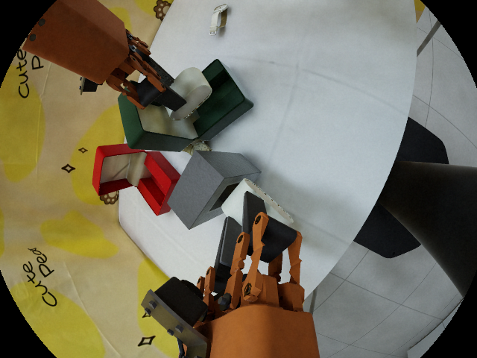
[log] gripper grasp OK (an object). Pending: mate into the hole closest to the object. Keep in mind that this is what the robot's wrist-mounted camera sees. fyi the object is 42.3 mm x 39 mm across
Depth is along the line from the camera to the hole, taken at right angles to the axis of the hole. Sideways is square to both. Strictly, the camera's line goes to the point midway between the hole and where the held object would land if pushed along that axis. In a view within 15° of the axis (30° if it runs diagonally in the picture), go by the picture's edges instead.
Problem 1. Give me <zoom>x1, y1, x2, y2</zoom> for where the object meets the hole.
<zoom>190, 160, 290, 260</zoom>
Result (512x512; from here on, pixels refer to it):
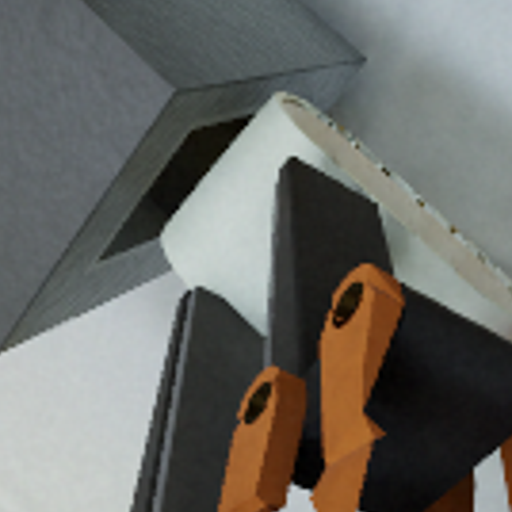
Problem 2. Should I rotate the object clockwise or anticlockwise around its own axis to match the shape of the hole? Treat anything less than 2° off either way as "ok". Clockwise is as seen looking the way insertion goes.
anticlockwise
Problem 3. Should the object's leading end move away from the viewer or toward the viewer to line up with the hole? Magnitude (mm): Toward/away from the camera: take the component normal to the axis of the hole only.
Unclear from this view: probably between 7 mm away and 22 mm away. A closer look or another angle would help.
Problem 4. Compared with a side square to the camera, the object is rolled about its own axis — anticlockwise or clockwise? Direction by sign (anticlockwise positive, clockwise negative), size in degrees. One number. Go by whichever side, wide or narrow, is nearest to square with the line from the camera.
16
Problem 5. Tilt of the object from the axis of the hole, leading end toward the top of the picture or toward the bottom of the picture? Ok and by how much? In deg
down, 1°
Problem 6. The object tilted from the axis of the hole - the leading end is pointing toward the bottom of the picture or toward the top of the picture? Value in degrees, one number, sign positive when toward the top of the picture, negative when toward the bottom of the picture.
-1
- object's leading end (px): (224, 159)
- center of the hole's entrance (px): (184, 185)
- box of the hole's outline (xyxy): [94, 109, 269, 264]
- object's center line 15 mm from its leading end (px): (270, 202)
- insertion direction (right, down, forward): [-0.70, -0.65, 0.28]
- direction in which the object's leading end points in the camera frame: [-0.71, -0.64, 0.28]
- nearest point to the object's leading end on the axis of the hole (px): (199, 199)
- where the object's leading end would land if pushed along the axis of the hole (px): (208, 144)
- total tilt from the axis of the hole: 1°
